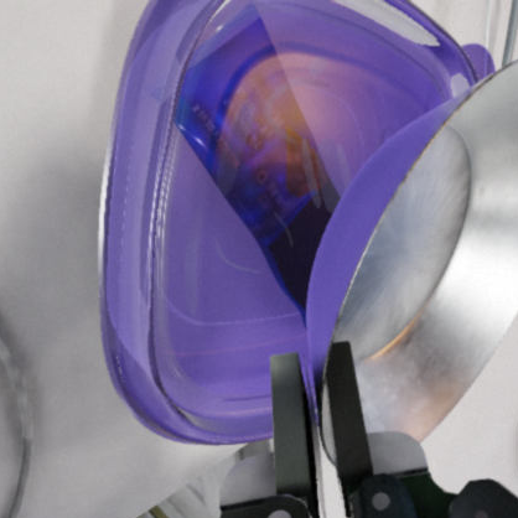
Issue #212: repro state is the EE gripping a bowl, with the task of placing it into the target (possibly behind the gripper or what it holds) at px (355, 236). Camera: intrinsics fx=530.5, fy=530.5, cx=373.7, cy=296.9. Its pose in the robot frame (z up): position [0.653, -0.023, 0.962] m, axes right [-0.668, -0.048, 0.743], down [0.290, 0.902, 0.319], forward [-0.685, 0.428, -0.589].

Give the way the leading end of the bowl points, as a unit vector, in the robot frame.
[0.07, -0.16, -0.98]

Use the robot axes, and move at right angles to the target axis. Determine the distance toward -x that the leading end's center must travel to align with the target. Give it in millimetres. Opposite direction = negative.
7

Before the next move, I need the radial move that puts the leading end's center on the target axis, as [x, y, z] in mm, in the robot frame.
[-6.6, 3.2, 0.0]

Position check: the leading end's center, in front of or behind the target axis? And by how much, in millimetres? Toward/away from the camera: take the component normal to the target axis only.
In front, 7 mm

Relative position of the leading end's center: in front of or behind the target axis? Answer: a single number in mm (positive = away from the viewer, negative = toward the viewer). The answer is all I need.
-7

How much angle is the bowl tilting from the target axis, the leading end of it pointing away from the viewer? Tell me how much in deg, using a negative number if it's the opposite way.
-7

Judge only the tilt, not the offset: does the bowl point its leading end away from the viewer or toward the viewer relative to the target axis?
Toward

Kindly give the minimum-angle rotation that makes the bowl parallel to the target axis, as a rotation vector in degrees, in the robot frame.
[9, 4, 0]
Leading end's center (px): [398, 250]
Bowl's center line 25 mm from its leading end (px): [461, 282]
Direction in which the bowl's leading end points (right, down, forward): [-0.77, -0.44, 0.46]

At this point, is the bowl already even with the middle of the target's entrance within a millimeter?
No
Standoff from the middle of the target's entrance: 26 mm
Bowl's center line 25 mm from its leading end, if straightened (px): [461, 272]
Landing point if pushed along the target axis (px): [343, 231]
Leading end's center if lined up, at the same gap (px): [409, 254]
